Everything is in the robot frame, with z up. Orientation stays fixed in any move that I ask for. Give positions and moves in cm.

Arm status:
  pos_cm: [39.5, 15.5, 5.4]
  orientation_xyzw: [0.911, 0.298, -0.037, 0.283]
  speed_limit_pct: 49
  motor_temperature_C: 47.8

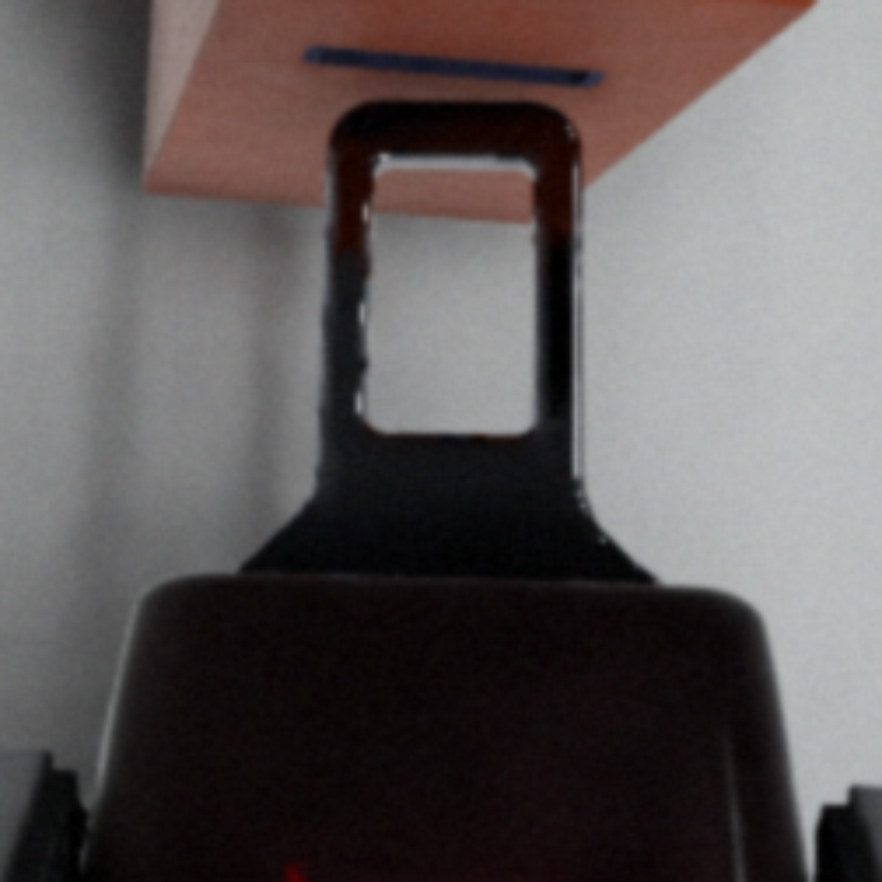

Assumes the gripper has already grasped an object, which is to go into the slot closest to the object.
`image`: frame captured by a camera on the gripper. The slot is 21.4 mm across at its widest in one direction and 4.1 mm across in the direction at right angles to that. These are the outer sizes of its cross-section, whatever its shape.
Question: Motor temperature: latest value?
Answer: 47.8 C
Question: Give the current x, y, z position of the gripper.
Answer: [39.5, 15.5, 5.4]
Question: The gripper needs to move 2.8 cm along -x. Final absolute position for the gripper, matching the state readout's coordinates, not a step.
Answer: [36.7, 15.5, 5.4]
